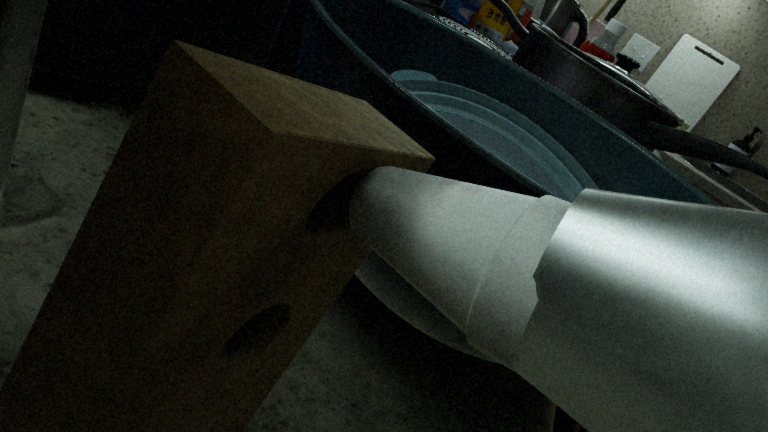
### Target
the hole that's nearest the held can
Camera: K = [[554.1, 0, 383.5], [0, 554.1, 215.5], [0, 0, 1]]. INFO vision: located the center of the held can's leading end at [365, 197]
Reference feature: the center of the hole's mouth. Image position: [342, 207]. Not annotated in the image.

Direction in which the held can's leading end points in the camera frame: [-0.81, -0.39, 0.44]
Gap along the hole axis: 2.7 mm
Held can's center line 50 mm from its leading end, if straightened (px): [532, 349]
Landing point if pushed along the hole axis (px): [358, 190]
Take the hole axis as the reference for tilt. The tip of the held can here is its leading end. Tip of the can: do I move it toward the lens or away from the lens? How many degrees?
Toward the lens, 7°
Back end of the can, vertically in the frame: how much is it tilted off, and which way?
15°, up
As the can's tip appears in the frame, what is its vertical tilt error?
Tip tilted down
